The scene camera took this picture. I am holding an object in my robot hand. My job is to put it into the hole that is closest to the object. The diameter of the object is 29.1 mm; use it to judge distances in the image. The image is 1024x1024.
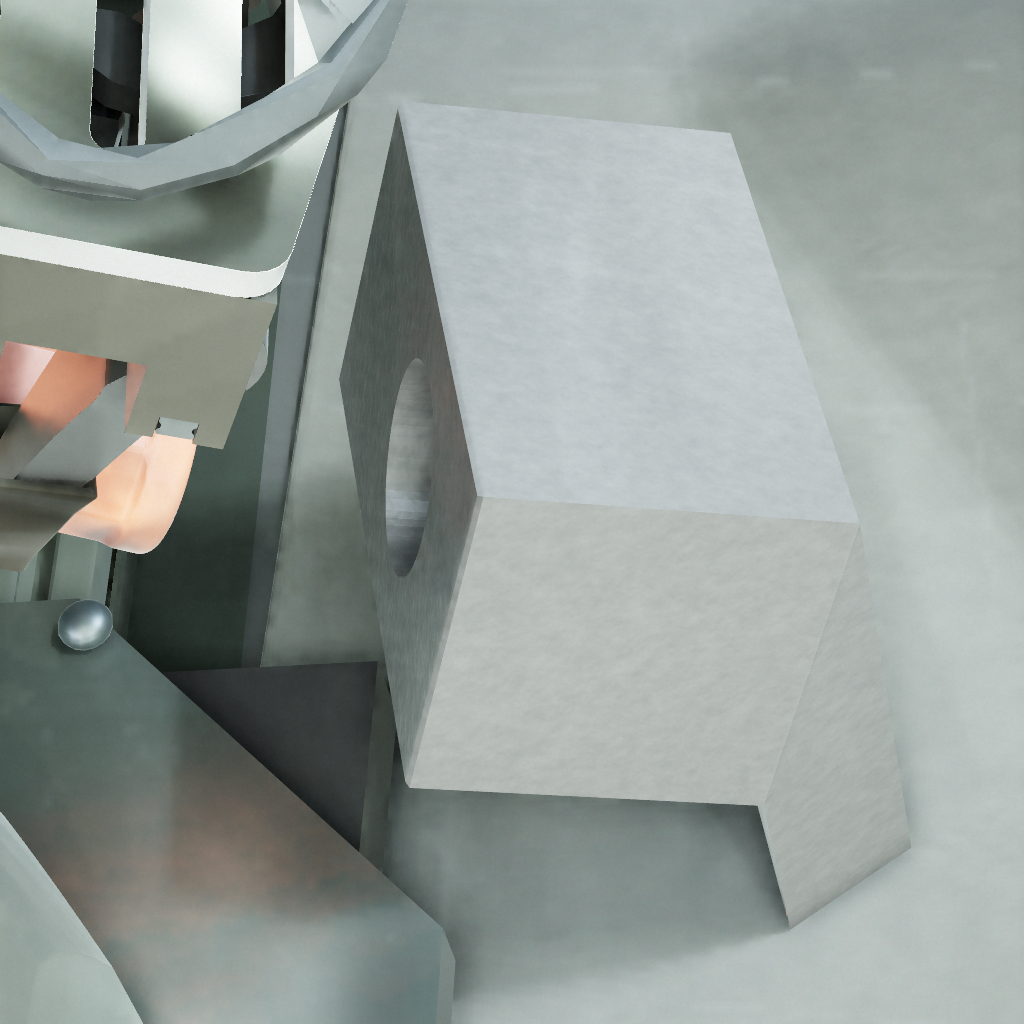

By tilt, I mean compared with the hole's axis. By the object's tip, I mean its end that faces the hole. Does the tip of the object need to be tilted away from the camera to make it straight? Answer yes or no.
no

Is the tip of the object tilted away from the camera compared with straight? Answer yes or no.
yes

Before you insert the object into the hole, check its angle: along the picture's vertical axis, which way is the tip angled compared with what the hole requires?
Down

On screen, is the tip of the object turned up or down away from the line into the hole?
down

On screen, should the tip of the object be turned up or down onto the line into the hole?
up
